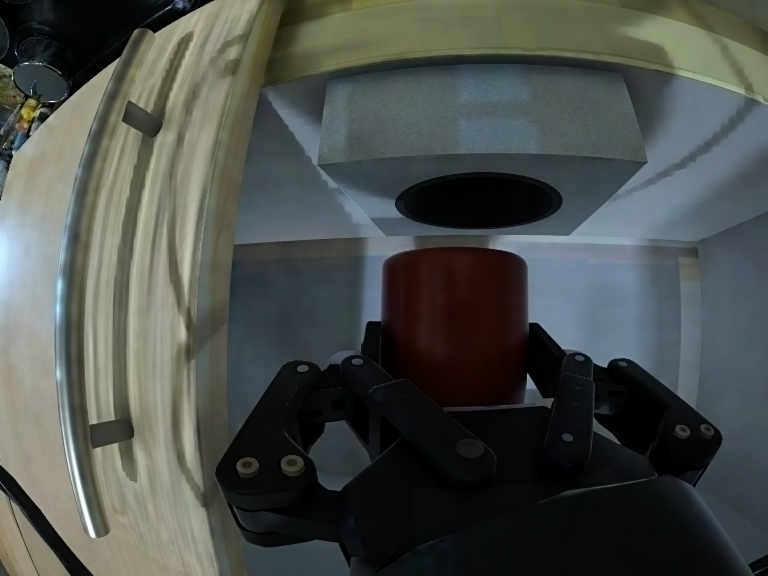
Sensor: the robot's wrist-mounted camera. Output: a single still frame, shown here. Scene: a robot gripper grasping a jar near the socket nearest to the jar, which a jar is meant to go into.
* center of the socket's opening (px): [479, 207]
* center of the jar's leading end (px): [454, 260]
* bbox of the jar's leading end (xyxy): [385, 244, 523, 270]
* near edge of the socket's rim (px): [481, 176]
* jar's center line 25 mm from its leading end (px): [454, 311]
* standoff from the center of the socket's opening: 24.9 mm
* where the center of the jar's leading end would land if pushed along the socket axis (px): [454, 212]
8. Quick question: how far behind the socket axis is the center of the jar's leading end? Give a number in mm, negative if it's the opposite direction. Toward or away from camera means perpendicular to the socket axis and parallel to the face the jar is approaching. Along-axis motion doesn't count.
6.9
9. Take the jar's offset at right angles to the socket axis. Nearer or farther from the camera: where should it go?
nearer
